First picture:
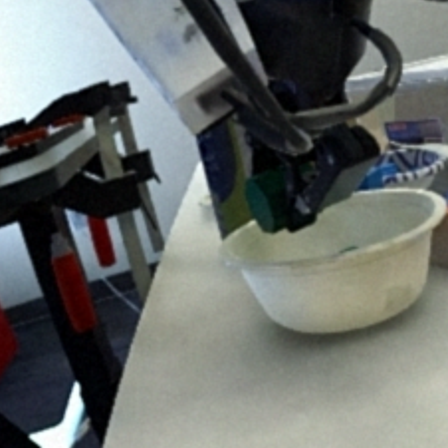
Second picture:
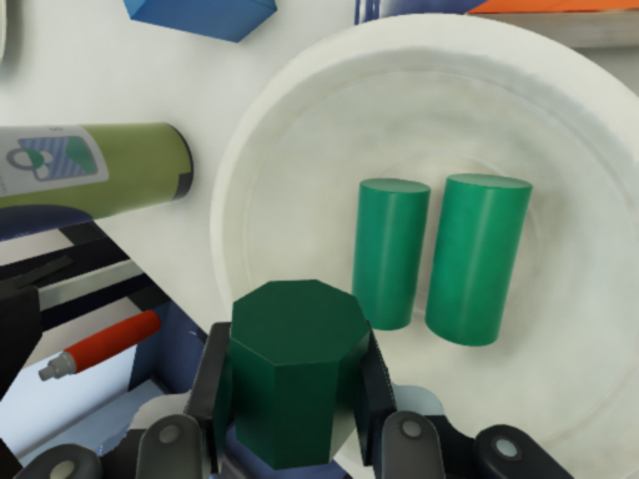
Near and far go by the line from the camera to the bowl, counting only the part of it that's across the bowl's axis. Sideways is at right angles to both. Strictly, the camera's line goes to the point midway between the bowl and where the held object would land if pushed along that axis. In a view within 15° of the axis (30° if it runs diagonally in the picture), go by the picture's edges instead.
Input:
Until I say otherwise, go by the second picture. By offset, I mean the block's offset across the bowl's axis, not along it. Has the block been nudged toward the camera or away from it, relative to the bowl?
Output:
Away from it

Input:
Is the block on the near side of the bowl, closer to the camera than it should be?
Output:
No

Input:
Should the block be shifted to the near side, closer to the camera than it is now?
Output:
Yes

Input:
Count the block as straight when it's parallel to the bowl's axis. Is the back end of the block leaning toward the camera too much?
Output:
No

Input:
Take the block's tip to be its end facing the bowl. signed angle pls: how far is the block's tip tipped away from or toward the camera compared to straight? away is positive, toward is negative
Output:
-6°
